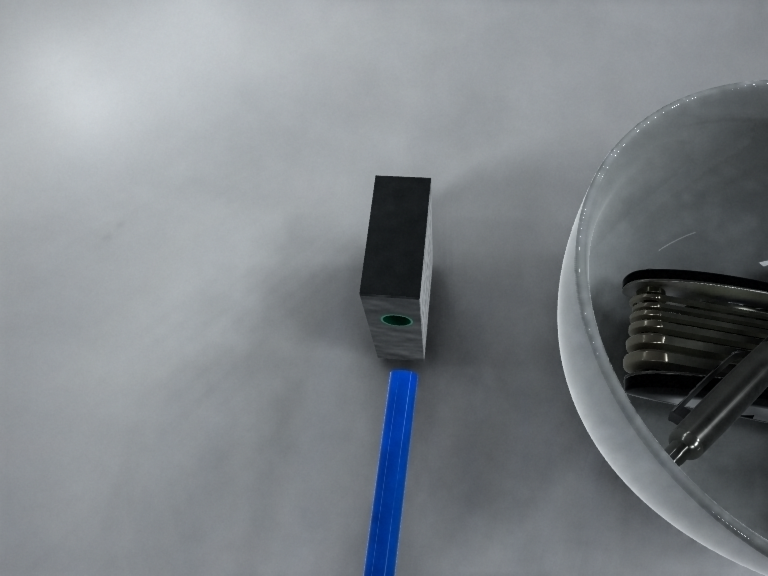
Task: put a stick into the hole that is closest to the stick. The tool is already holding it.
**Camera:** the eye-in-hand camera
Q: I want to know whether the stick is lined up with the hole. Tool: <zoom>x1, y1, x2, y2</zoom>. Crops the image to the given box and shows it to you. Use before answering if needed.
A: <zoom>290, 260, 520, 490</zoom>
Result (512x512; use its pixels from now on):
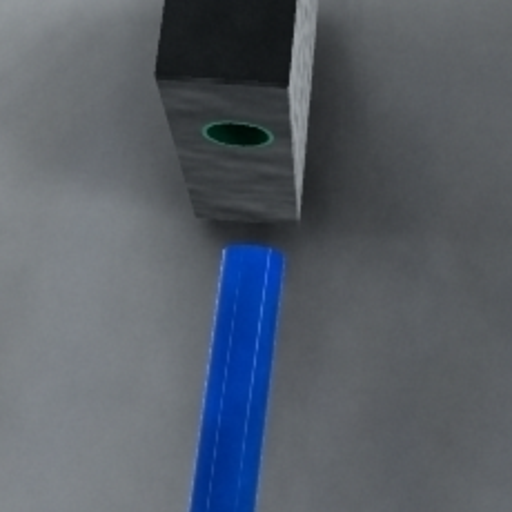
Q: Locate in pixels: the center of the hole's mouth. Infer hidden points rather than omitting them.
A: (237, 134)
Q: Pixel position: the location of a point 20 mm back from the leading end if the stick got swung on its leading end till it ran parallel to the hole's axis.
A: (239, 408)
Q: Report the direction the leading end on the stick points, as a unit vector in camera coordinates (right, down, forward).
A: [0.13, -0.91, 0.40]
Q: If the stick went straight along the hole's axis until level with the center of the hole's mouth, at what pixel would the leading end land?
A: (268, 107)
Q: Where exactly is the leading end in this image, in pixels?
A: (254, 254)
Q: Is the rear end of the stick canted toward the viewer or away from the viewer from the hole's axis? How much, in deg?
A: 0°
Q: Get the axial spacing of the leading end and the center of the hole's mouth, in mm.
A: 20.8 mm
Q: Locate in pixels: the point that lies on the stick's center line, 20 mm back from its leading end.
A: (236, 408)
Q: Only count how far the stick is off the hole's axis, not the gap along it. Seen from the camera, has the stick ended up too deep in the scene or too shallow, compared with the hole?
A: Too shallow
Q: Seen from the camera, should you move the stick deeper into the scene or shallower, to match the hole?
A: Deeper
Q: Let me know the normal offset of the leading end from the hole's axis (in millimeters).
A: 12.2 mm
